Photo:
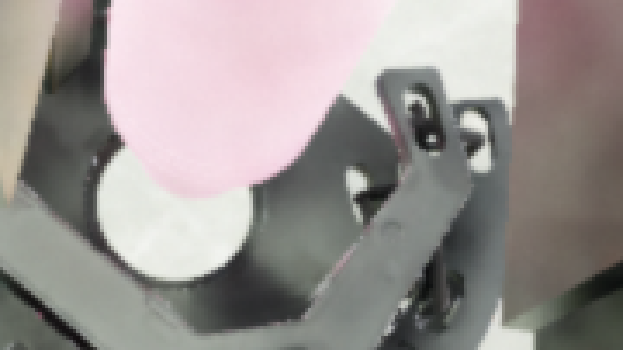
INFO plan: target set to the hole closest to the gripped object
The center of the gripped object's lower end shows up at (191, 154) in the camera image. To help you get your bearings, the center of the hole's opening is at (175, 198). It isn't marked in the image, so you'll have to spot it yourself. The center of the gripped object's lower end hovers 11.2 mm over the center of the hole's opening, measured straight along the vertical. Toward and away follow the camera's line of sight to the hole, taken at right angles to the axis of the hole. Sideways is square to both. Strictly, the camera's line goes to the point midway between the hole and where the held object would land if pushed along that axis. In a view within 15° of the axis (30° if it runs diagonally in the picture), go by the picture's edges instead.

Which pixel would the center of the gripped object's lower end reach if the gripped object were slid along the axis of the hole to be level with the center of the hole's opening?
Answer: (183, 172)

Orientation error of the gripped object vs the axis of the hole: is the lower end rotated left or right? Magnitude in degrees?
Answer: right, 1°

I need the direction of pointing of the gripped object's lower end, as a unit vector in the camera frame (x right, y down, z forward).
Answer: [-0.12, 0.32, 0.94]

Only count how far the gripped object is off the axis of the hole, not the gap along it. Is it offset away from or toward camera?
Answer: Away

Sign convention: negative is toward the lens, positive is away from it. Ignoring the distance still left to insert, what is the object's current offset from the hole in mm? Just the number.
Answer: 5

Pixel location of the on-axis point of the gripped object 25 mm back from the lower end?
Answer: (206, 108)

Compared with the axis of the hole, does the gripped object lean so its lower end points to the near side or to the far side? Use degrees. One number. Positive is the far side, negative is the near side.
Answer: 1

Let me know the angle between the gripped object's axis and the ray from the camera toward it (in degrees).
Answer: 17°
